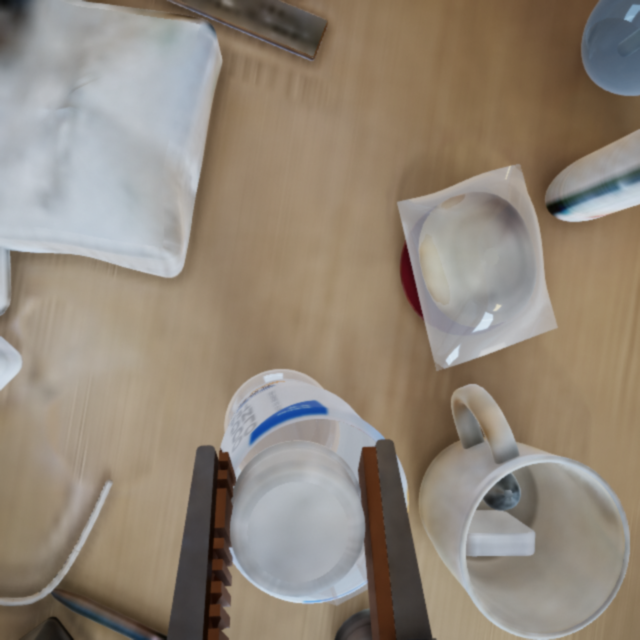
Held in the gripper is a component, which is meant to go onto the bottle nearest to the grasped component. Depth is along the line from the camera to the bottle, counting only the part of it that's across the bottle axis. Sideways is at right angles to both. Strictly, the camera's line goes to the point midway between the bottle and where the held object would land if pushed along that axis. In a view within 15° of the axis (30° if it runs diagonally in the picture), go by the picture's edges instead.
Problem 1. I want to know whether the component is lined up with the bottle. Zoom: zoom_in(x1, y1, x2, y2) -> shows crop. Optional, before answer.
zoom_in(110, 320, 430, 640)
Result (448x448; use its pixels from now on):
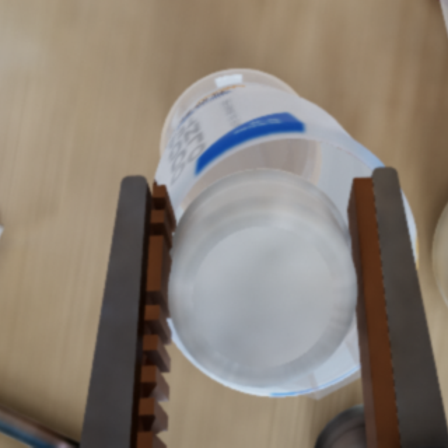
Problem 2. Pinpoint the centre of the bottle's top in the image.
(315, 328)
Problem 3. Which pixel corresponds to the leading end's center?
(261, 259)
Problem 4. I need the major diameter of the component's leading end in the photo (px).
184 px
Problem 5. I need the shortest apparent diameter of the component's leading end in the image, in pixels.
180 px
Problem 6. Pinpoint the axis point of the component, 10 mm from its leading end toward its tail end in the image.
(262, 280)
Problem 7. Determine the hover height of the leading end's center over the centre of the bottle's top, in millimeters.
4.2 mm
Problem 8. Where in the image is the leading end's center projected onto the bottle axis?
(319, 337)
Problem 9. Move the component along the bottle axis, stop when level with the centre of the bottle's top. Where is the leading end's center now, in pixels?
(259, 251)
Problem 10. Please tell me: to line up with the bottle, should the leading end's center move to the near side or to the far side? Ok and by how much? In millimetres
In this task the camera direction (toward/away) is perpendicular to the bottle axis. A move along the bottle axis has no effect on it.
Far side, 16.1 mm
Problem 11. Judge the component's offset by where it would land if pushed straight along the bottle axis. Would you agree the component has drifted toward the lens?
Yes
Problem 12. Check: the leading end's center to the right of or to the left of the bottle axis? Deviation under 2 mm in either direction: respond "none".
Left
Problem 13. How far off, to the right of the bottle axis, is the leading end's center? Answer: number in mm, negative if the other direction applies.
-4.3
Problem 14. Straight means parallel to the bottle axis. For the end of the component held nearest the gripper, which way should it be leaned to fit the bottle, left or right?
right
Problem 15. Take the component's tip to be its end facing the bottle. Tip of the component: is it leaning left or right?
Right.
